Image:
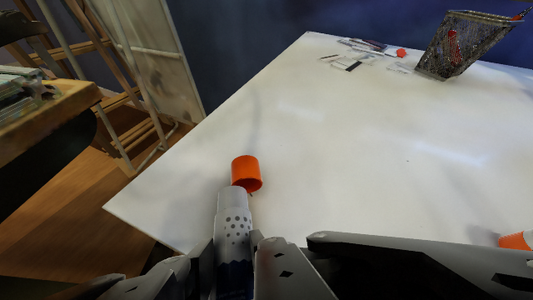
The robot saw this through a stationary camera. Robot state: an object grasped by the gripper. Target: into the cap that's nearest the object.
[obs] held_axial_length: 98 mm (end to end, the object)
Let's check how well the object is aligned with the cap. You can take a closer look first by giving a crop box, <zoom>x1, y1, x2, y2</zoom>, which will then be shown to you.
<zoom>110, 110, 300, 300</zoom>
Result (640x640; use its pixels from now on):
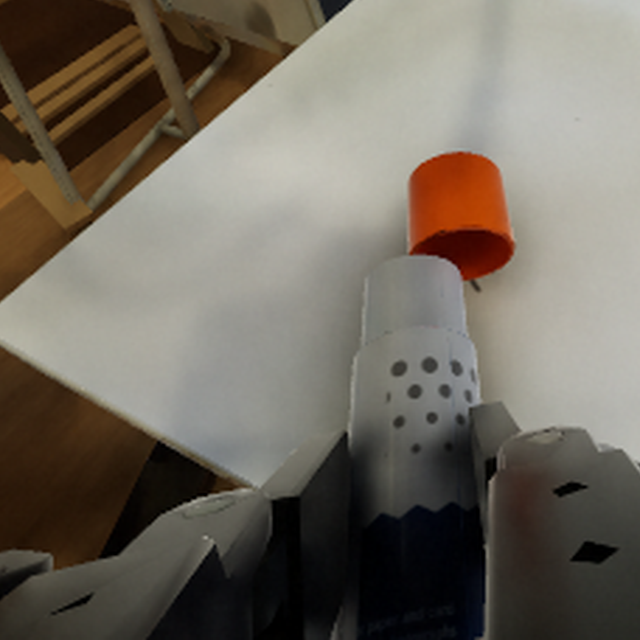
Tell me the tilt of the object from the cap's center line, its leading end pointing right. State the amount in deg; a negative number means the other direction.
0
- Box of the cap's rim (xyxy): [413, 229, 510, 280]
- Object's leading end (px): (414, 283)
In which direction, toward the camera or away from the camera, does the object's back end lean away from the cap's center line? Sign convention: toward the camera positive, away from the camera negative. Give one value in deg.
+6
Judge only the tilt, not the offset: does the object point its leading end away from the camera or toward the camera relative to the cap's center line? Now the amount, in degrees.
6 degrees away
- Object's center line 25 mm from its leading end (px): (416, 383)
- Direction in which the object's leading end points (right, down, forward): [-0.17, -0.66, 0.73]
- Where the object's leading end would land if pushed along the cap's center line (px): (413, 266)
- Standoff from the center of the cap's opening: 4.8 mm
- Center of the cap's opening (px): (462, 256)
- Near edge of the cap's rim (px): (462, 229)
